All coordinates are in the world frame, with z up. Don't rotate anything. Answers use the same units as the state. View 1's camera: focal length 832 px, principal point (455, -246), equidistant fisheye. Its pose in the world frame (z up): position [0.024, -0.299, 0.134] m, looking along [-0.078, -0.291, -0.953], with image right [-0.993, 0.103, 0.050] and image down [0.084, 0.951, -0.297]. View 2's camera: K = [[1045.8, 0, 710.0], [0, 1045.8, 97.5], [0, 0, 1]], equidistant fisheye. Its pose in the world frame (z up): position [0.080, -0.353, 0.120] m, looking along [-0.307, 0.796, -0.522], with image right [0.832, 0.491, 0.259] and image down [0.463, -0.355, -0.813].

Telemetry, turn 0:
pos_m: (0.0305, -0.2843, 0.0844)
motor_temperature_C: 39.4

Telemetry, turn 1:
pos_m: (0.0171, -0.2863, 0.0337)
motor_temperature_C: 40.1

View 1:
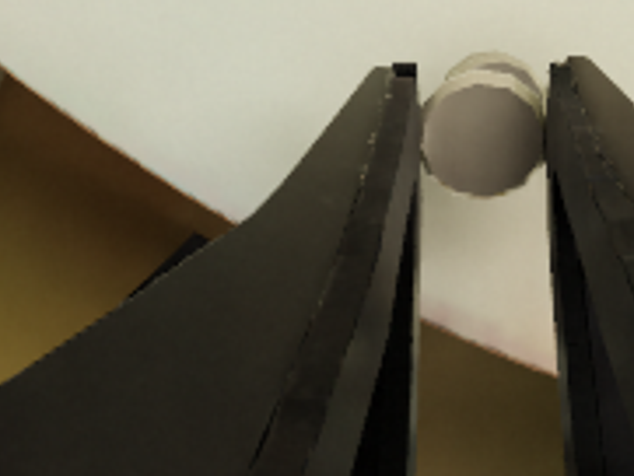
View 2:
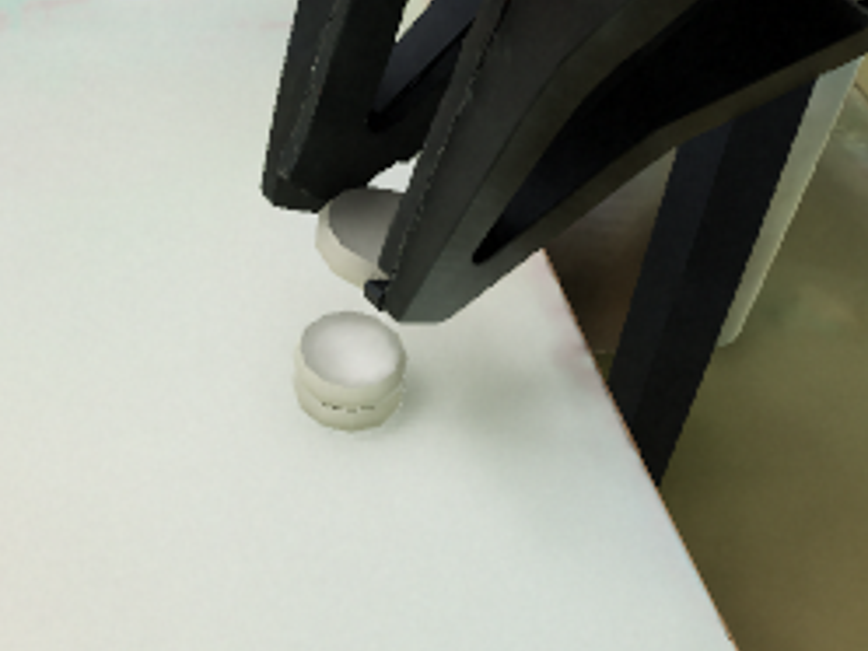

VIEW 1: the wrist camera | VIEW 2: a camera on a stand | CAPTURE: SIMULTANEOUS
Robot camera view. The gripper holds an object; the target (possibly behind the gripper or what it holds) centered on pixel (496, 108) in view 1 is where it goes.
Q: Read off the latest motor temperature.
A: 40.1 C

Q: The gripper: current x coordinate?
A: 0.0171

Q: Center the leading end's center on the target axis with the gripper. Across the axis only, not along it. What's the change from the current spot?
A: (-0.0039, 0.0002, 0.0000)

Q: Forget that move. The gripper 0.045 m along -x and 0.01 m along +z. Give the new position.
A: (-0.0279, -0.2863, 0.0437)
